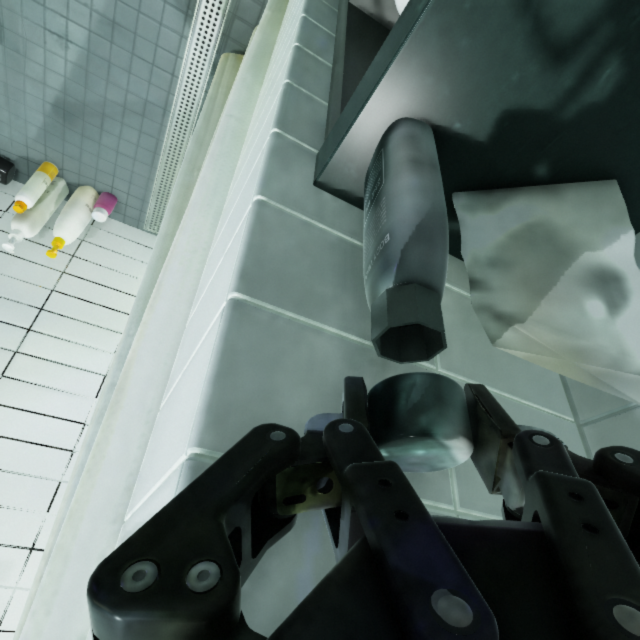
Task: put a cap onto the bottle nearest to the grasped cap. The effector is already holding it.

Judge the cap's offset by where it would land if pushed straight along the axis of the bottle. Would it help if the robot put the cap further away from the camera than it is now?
Yes
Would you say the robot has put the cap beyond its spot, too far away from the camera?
No
